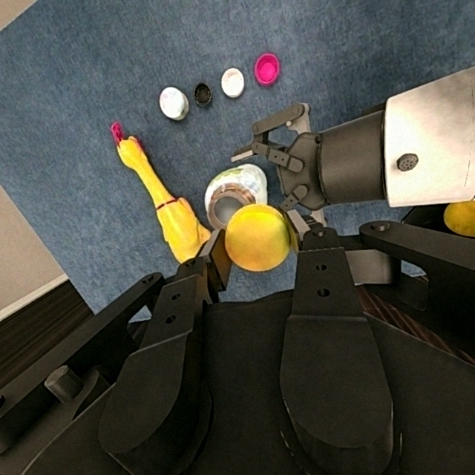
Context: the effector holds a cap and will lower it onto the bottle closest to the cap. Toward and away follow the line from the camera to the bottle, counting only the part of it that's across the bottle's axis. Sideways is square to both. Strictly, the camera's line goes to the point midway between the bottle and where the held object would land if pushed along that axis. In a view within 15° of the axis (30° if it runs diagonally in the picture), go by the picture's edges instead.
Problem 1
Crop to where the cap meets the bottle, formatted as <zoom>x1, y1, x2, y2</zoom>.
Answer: <zoom>150, 110, 350, 310</zoom>
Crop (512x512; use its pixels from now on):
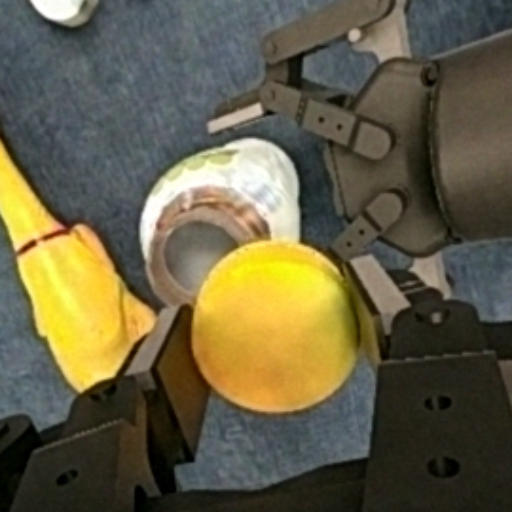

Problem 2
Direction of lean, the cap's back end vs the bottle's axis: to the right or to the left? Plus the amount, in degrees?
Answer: Right, 4°

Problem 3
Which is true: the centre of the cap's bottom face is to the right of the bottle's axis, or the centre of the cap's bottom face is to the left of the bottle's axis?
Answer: Right
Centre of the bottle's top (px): (197, 269)
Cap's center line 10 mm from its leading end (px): (274, 330)
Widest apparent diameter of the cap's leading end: 153 px
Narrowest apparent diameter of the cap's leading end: 140 px
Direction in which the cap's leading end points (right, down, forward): [0.07, -0.40, 0.91]
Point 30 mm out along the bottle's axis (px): (174, 302)
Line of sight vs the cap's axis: 23°
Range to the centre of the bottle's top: 15.4 cm
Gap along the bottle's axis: 26.4 mm
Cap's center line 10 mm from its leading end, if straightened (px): (271, 330)
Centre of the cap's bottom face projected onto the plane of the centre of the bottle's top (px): (278, 283)
